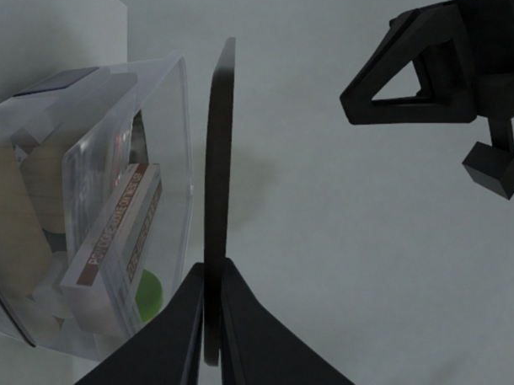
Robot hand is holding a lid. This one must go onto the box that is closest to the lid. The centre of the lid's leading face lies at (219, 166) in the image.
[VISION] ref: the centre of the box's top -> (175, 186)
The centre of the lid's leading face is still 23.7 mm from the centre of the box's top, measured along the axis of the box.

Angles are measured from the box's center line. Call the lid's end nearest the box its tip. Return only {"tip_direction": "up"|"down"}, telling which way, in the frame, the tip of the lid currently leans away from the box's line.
{"tip_direction": "up"}

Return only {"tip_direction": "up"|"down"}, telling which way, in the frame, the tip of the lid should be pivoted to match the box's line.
{"tip_direction": "down"}

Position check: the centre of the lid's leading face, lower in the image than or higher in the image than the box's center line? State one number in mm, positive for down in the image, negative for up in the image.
-10.9

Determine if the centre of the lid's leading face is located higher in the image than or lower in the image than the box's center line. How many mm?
higher, 10.9 mm

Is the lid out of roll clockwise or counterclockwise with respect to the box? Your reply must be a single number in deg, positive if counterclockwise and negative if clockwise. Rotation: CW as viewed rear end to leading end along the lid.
-1

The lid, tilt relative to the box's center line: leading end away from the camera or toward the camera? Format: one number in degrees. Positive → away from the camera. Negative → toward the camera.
+1

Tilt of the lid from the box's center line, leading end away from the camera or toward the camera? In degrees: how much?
away, 1°

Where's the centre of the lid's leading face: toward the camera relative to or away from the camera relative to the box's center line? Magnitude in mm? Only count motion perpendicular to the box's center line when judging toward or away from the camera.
Can't tell exactly from this view: somewhere between 3.0 mm away and 17.0 mm away. A closer look or another angle would help.
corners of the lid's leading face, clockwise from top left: (227, 35), (222, 184), (203, 384), (204, 88)
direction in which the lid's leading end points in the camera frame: [-1.00, -0.05, 0.05]
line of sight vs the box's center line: 81°
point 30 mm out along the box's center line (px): (231, 186)
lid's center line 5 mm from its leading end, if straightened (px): (228, 166)
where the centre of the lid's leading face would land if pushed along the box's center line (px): (176, 167)
